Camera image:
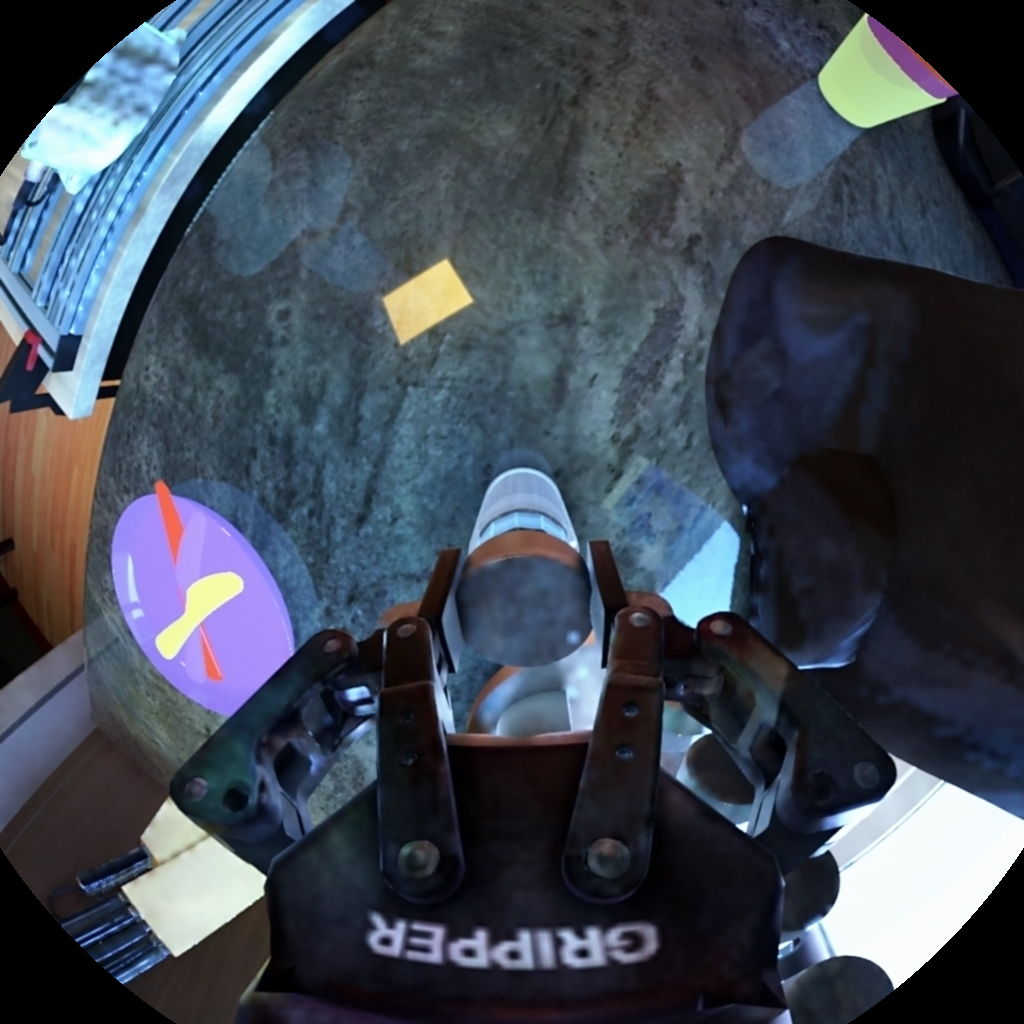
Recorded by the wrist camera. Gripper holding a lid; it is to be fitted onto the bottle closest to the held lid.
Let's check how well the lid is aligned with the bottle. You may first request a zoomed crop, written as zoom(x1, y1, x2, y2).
zoom(410, 440, 620, 650)
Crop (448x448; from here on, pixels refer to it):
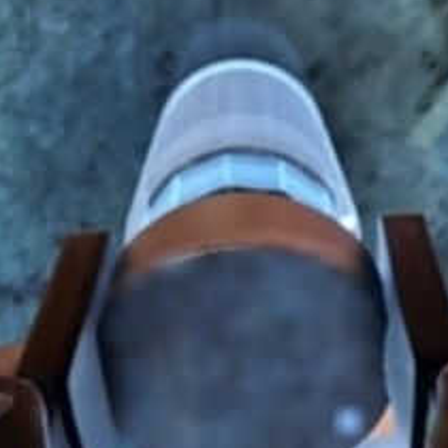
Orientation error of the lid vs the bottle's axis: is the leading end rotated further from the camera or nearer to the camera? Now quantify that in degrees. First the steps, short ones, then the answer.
If it were straight, the lid would be seen about 27° from end-on
It's seen about 35° from end-on
Its rear end leans 35 - 27 = 8° further from the camera, so its leading end points nearer to the camera
Final answer: 8 degrees nearer
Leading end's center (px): (245, 316)
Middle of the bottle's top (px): (243, 283)
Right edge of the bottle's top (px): (355, 280)
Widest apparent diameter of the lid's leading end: 281 px
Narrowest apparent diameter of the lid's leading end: 231 px
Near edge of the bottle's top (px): (241, 176)
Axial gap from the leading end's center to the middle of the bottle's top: 11.9 mm
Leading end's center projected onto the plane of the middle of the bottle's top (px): (244, 283)
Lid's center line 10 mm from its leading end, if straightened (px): (246, 347)
